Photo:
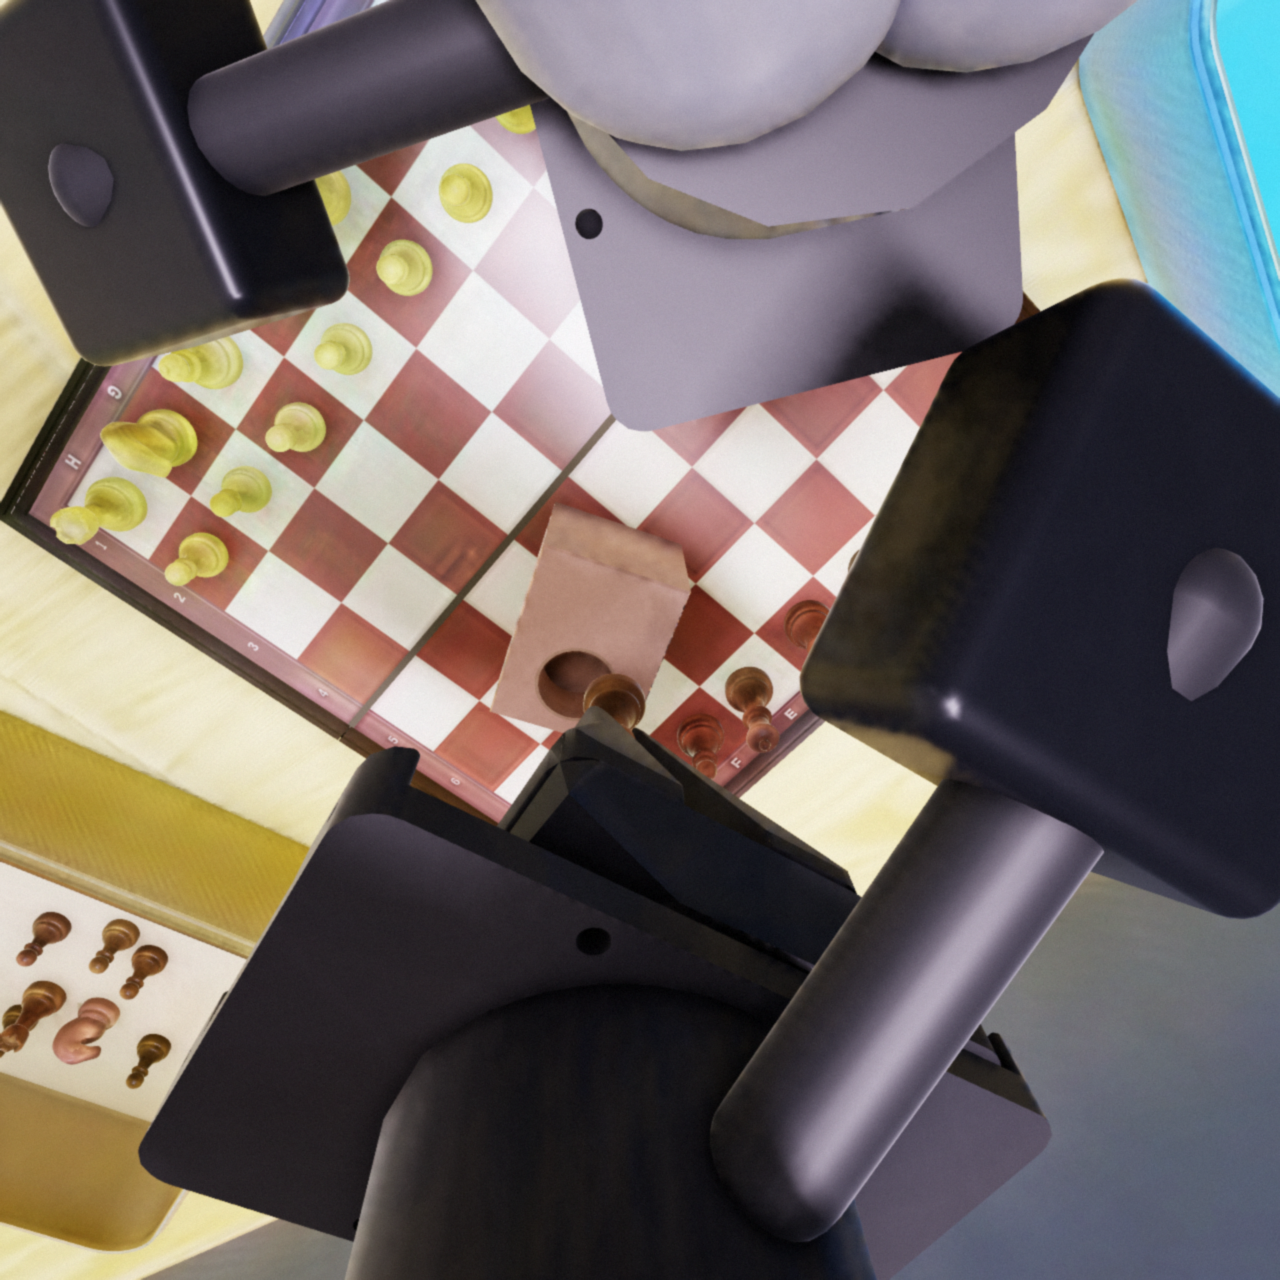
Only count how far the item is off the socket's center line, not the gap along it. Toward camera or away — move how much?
4.8 mm away from the camera.
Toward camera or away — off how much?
4.8 mm toward the camera.
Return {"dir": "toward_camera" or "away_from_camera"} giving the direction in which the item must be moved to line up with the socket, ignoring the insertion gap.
{"dir": "away_from_camera"}
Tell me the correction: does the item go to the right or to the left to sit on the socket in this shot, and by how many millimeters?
To the left, 10.2 millimeters
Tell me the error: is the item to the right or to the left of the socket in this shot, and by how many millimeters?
To the right, 10.2 millimeters
